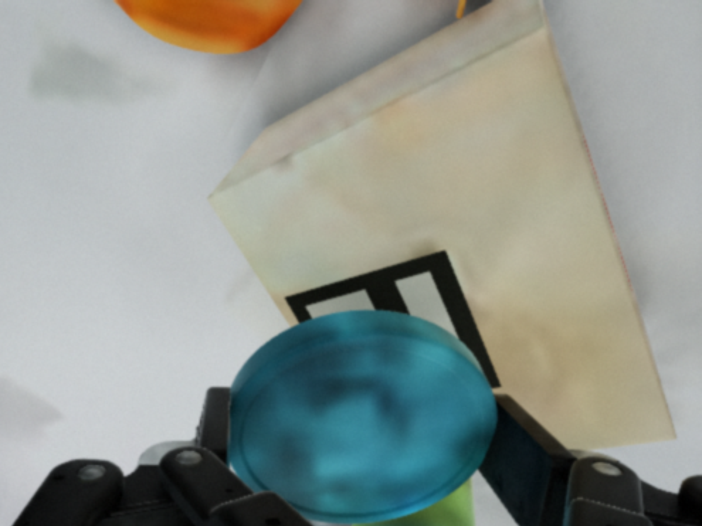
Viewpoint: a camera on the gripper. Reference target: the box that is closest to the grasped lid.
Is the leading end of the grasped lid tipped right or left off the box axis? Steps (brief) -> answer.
Leading end at (354, 416)
10 mm back along its center line: (359, 442)
If it were straight, that would be at (347, 443)
The difference has a component of 11.7 px right
At about 3.82 px/mm, that's 11.7 / 3.82 = 3.1 mm
Its tail end leans asin(3.1 / 10) = 18° that way, so its leading end points left
=> left

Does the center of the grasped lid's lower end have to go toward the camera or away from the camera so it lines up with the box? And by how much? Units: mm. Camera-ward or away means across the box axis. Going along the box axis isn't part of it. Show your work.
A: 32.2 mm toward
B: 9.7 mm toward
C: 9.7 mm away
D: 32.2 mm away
Leading end at (354, 416), box at (441, 320)
Gap along the axis ≈ 38.3 mm
Pushed straight on, it lands at (375, 333)
Its miss has a component of 24.2 px away from the camera
Scale that way ≈ 2.49 px/mm
Offset = 24.2 / 2.49 = 9.7 mm
=> B

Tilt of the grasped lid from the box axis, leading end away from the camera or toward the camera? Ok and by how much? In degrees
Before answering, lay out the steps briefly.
Leading end at (354, 416)
10 mm back along its center line: (359, 442)
If it were straight, that would be at (347, 443)
The difference has a component of 1.8 px toward the camera
At about 2.45 px/mm, that's 1.8 / 2.45 = 0.7 mm
Its tail end leans asin(0.7 / 10) = 4° that way, so its leading end points away from the camera
=> away, 4°

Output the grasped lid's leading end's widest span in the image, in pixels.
263 px

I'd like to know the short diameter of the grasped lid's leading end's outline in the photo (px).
188 px

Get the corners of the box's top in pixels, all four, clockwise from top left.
(203, 198), (545, 23), (679, 442), (386, 477)

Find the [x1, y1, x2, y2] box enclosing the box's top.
[203, 23, 679, 477]

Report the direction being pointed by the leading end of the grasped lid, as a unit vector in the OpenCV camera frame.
[0.01, -0.59, 0.81]

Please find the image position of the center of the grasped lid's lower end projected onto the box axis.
(429, 407)
